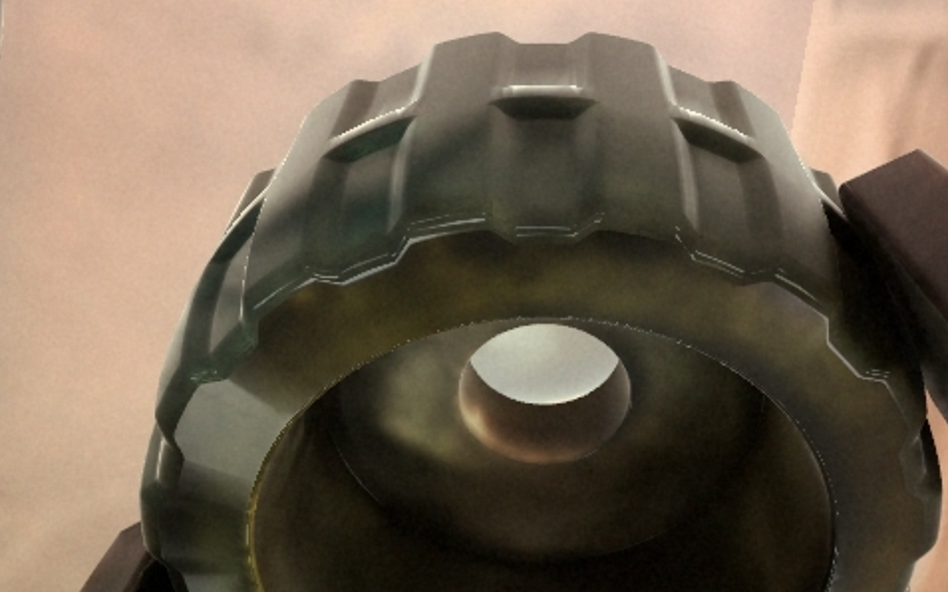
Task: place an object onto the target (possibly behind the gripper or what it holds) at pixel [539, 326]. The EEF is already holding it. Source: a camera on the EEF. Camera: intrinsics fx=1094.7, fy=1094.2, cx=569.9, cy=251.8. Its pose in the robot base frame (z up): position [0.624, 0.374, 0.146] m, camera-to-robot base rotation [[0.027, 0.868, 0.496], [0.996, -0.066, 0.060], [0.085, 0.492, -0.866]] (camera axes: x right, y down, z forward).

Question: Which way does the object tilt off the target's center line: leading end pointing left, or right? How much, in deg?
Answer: Right, 4°

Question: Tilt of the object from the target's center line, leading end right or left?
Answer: Right

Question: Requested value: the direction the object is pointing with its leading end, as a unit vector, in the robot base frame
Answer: [0.01, 0.07, -1.00]

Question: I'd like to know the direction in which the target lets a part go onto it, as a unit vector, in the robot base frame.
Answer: [0.00, 0.00, -1.00]
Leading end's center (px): x=544, y=334
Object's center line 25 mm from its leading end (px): x=544, y=518
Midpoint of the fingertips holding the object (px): x=547, y=425
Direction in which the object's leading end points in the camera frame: [-0.02, -0.49, 0.87]
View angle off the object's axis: 33°
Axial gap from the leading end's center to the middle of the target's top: 2 mm
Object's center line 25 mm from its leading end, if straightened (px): x=566, y=519
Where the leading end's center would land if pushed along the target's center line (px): x=543, y=323
